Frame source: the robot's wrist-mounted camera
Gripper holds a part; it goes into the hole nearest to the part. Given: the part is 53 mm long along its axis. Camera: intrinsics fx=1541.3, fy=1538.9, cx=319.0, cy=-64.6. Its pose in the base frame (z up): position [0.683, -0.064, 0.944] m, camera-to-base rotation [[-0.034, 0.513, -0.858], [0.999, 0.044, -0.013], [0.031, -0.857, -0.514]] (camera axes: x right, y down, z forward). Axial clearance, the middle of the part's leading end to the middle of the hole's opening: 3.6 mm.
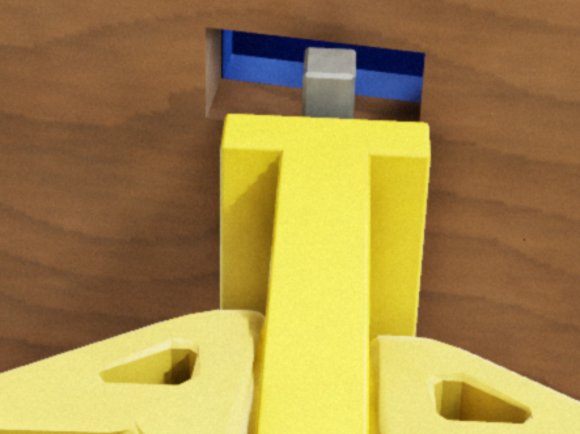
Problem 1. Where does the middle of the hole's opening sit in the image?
[312, 85]
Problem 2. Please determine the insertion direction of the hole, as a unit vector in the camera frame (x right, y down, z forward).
[0.16, -0.48, 0.86]
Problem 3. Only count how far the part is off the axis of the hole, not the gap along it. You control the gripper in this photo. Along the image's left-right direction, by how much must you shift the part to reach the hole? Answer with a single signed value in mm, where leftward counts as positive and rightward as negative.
+2 mm
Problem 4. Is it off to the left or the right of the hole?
right
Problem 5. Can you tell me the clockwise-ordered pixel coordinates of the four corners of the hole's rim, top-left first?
[206, 28], [424, 54], [416, 142], [207, 116]
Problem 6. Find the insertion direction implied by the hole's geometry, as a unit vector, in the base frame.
[-0.99, 0.13, -0.02]
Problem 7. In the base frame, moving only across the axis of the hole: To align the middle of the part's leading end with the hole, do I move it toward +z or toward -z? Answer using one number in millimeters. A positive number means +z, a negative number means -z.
+2
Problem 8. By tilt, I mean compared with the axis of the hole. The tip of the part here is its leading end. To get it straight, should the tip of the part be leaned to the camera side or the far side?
Lean it 2° to the camera side.
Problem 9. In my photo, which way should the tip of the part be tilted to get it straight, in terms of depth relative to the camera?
Toward the camera
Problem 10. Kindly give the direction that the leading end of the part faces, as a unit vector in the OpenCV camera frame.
[0.03, -0.49, 0.87]
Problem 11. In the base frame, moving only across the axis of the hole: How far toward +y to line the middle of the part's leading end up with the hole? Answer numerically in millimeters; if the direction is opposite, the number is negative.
-2
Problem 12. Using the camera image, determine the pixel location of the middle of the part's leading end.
[327, 129]
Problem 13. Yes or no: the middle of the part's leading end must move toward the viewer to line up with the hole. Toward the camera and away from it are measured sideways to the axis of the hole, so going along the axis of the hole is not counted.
Yes
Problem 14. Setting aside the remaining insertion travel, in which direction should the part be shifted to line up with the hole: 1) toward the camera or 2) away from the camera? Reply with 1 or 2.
1
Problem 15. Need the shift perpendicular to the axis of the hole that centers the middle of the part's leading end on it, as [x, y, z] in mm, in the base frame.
[-0.3, -1.8, 1.5]
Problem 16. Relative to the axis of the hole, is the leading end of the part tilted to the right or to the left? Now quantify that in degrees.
7° left
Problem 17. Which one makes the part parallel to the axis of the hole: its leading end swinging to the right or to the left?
Right
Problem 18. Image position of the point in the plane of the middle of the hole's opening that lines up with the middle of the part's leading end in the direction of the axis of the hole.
[333, 103]
